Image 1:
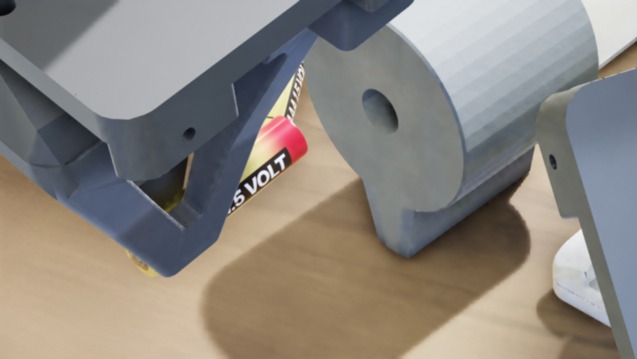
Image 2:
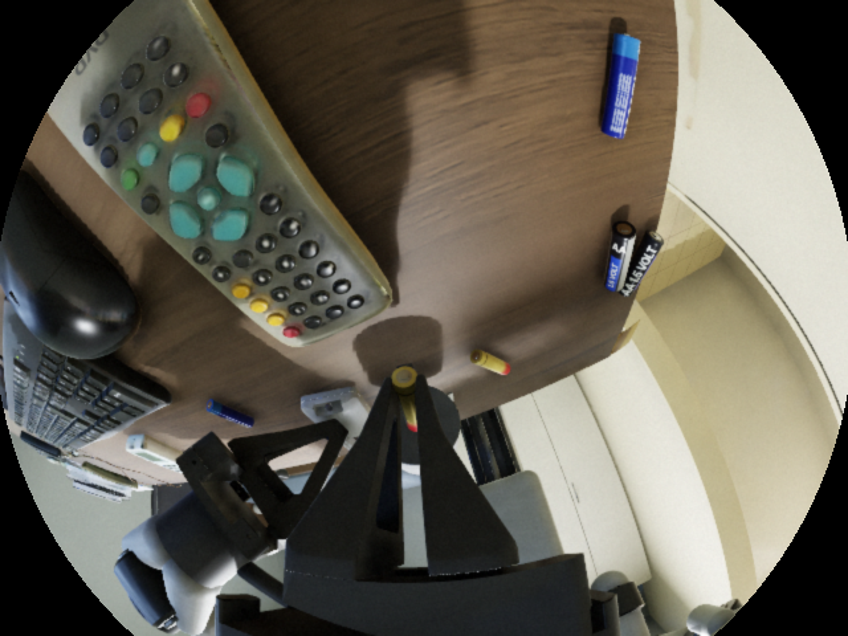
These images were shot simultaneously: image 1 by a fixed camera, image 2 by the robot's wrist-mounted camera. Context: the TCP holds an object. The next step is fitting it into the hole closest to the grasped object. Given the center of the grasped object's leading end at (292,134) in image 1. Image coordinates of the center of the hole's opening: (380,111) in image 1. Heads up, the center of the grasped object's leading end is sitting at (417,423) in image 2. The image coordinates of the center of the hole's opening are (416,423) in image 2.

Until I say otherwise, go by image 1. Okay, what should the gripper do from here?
Tilt the object's tail end 5.9 degrees toward the top of the picture and 5.3 degrees nearer to the camera, pivoting on its leading end. Shift the object 6.2 mm toward the bottom of the picture and 5.3 mm further from the camera. Then push it straight in.
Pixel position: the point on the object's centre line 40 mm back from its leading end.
(150,247)
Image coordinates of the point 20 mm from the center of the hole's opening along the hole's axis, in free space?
(314,154)
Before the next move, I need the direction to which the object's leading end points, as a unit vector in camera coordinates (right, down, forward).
[0.71, -0.59, 0.39]
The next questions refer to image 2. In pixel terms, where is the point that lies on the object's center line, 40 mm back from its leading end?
(405,381)
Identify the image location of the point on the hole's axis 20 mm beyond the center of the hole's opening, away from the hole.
(413,412)
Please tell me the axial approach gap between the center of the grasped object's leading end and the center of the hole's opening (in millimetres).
24.8 mm
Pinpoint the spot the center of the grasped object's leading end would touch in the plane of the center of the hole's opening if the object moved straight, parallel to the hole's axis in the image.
(420,435)
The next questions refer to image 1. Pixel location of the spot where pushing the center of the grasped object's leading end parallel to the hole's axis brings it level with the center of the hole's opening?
(375,81)
